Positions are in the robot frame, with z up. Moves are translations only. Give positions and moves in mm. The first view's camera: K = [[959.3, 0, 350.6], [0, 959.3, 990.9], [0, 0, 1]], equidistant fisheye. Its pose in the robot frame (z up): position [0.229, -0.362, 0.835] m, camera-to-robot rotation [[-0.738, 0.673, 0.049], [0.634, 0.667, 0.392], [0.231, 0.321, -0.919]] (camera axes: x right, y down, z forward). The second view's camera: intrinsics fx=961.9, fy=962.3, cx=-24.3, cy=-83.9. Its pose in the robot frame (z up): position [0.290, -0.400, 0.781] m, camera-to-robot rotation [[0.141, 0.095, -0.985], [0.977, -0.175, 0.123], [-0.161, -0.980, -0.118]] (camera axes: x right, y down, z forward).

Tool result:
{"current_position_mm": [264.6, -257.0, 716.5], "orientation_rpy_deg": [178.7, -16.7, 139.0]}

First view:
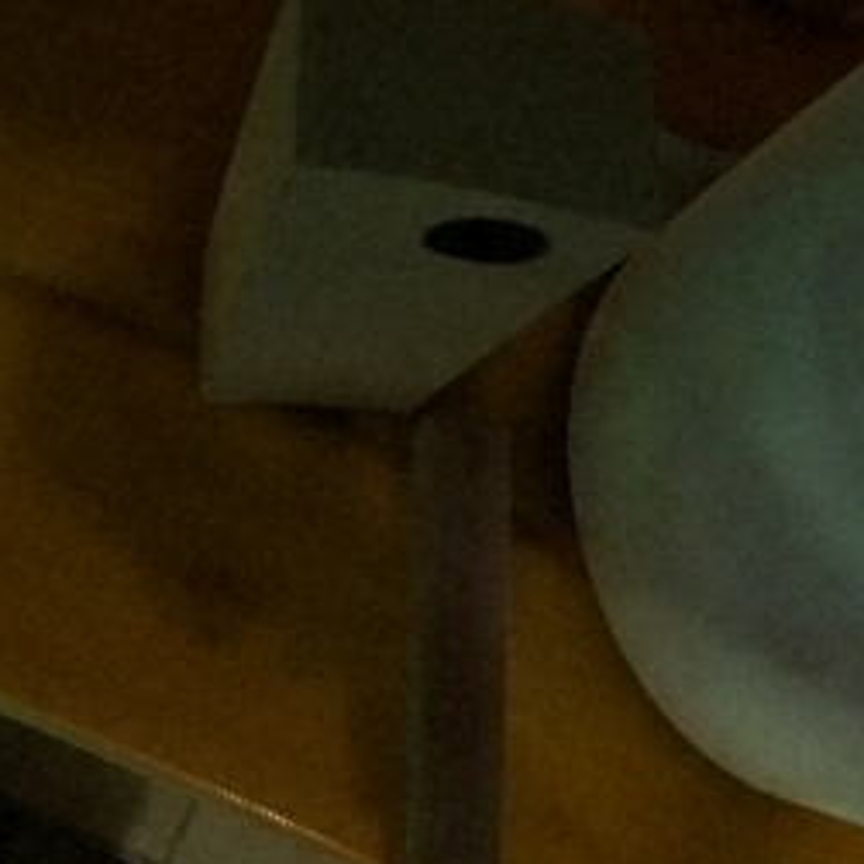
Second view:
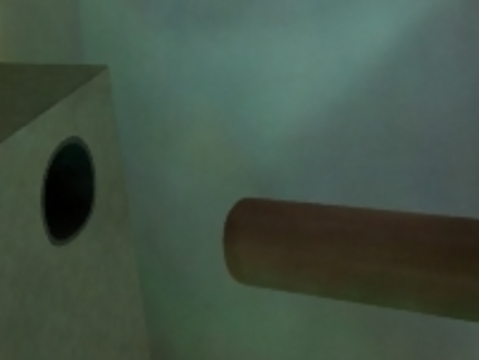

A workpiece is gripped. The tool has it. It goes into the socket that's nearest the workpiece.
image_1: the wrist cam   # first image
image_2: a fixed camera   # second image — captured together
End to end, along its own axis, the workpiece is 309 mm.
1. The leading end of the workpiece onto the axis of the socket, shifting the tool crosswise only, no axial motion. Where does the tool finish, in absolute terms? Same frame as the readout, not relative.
[263.1, -255.7, 719.8]

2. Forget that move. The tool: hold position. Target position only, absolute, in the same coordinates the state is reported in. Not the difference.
[264.6, -257.0, 716.5]
